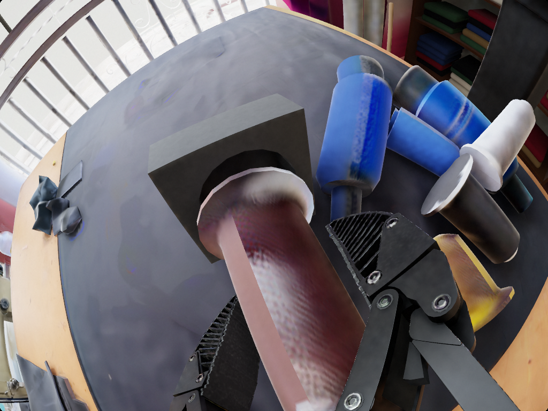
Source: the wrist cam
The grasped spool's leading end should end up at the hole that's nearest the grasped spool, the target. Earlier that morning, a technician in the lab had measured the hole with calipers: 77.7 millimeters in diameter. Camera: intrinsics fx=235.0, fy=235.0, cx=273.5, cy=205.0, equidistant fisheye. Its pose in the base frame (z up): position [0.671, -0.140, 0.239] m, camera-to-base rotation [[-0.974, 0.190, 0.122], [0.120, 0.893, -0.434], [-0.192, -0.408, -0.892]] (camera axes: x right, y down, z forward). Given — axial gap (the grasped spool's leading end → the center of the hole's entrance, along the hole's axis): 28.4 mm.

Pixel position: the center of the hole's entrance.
(250, 196)
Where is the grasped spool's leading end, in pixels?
(257, 219)
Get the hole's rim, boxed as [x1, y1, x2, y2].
[199, 149, 297, 234]
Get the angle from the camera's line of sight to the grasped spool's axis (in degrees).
45
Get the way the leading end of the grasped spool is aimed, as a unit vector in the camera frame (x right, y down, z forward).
[-0.33, -0.61, 0.72]
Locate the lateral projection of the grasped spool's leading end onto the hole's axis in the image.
(265, 221)
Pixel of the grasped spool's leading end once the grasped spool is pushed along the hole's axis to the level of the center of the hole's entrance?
(243, 194)
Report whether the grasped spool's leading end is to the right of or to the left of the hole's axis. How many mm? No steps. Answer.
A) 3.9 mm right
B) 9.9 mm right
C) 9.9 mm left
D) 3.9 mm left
D
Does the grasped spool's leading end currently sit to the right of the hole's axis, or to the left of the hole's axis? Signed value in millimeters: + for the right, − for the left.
-3.9
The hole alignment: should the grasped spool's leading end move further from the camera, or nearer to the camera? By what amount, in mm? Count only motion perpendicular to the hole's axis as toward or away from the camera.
5.6 mm further
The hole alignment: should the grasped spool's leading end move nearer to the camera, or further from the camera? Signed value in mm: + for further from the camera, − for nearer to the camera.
5.6
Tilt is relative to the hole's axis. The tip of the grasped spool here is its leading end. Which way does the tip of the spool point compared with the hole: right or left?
Right
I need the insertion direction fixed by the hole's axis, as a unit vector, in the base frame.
[0.36, -0.89, -0.28]
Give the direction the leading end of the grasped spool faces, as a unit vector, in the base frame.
[0.29, -0.90, -0.33]
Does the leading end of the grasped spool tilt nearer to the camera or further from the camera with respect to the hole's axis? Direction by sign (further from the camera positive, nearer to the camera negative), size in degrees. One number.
3
